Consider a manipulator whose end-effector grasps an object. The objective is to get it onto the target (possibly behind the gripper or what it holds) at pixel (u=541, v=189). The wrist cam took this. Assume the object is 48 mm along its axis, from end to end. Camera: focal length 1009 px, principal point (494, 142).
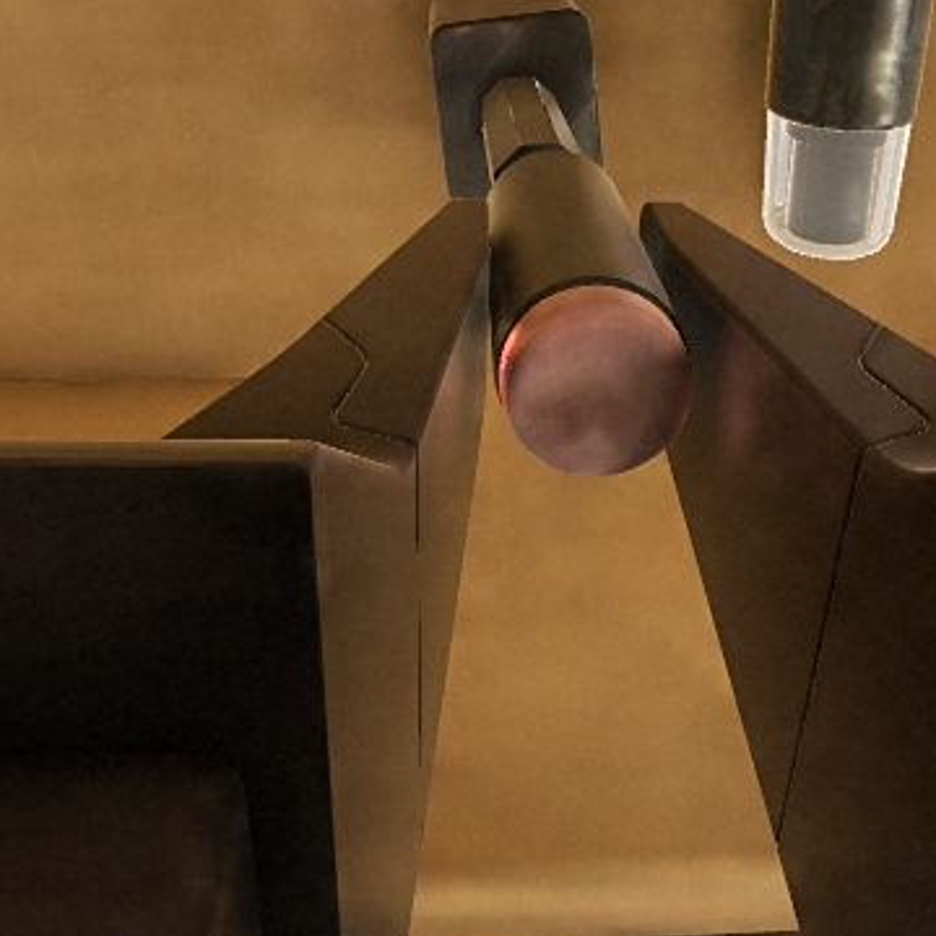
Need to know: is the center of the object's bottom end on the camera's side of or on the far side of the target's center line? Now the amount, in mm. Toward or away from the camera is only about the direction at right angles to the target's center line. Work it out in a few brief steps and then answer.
Leading end at (552, 217), target at (541, 189)
Gap along the axis ≈ 4.8 mm
Pushed straight on, it lands at (548, 204)
Its miss has a component of 16.8 px away from the camera
Scale that way ≈ 7.36 px/mm
Offset = 16.8 / 7.36 = 2.3 mm
So: far side, 2.3 mm

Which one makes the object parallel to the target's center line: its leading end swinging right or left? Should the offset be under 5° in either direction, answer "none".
none

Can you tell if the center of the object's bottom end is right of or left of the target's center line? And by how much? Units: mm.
right, 0.4 mm

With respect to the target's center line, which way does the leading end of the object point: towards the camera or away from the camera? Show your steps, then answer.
If it were straight, the object would be seen about 21° from end-on
It's seen about 18° from end-on
Its tail end leans 21 - 18 = 3° towards the camera, so its leading end points away from the camera
So: away
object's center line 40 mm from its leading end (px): (588, 356)
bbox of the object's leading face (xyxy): [483, 150, 621, 282]
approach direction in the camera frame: [-0.05, -0.27, 0.96]
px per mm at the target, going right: 7.8
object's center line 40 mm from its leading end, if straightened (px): (603, 378)
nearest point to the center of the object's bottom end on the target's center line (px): (545, 201)
